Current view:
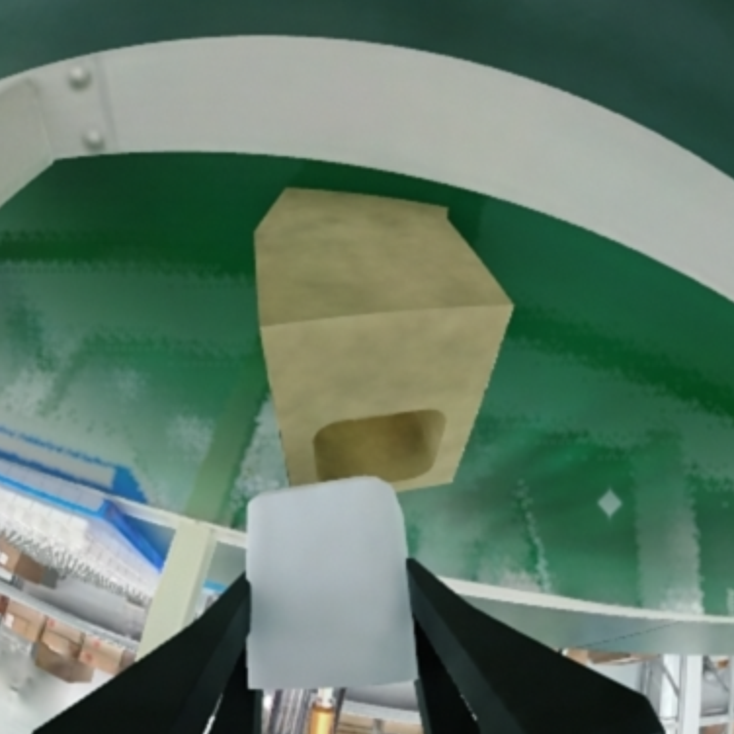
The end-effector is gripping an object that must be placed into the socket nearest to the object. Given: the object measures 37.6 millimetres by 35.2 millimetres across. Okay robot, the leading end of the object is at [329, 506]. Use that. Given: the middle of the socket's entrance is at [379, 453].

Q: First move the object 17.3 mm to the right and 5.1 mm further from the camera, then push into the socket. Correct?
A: Not yet. Tilt the object's tail end 8 deg to the right and 5 deg nearer to the camera, pivoting on its leading end. Turn it 15 deg clockwise, as seen from its tail end. Then make that move, and slide it straight in.
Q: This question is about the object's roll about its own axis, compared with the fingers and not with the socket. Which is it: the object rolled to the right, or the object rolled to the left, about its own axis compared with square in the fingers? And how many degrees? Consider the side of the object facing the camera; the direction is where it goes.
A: 15 deg left
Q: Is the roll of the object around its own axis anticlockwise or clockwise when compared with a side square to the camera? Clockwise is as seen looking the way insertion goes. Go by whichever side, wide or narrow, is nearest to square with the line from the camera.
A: Anticlockwise
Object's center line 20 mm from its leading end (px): [333, 578]
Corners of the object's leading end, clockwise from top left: [240, 492], [385, 469], [403, 517], [288, 533]
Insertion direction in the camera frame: [-0.19, -0.81, 0.55]
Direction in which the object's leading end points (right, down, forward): [-0.07, -0.88, 0.47]
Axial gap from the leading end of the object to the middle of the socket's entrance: 16.4 mm
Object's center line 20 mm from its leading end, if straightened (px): [342, 575]
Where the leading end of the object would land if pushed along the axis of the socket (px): [320, 457]
